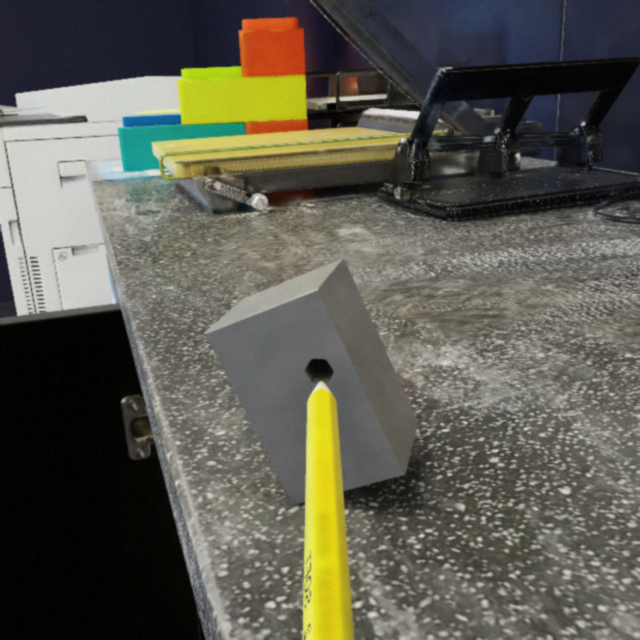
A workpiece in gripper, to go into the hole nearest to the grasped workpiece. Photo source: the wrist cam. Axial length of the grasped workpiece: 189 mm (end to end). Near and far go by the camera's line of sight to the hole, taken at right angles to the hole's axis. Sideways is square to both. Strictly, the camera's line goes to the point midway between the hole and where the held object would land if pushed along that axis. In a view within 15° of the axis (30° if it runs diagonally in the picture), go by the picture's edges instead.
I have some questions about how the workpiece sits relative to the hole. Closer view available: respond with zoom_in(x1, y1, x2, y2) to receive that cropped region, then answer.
zoom_in(260, 320, 390, 450)
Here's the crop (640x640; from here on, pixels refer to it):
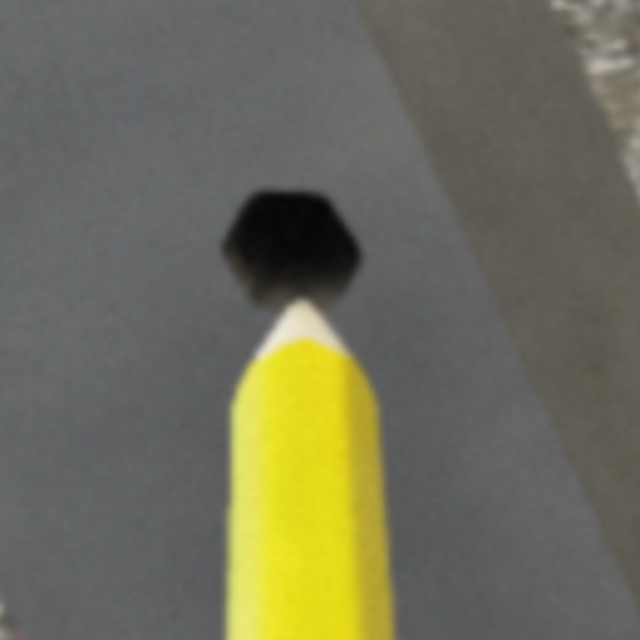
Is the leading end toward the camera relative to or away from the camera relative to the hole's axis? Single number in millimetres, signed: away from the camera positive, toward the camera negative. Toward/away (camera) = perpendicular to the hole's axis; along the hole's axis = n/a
-3.8
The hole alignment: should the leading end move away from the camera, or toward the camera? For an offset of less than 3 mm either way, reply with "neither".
Away
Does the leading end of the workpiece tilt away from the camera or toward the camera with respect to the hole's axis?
Away
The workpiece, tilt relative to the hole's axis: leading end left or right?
Left
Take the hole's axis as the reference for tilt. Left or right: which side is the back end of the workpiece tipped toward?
Right
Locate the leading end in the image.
(301, 297)
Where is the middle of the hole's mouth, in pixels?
(291, 252)
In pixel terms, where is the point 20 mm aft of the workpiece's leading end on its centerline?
(305, 453)
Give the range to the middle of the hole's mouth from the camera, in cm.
20.4 cm
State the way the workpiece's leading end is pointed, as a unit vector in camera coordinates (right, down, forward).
[-0.01, -0.31, 0.95]
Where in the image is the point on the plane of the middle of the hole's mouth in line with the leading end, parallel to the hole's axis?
(347, 219)
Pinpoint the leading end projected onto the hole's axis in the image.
(242, 331)
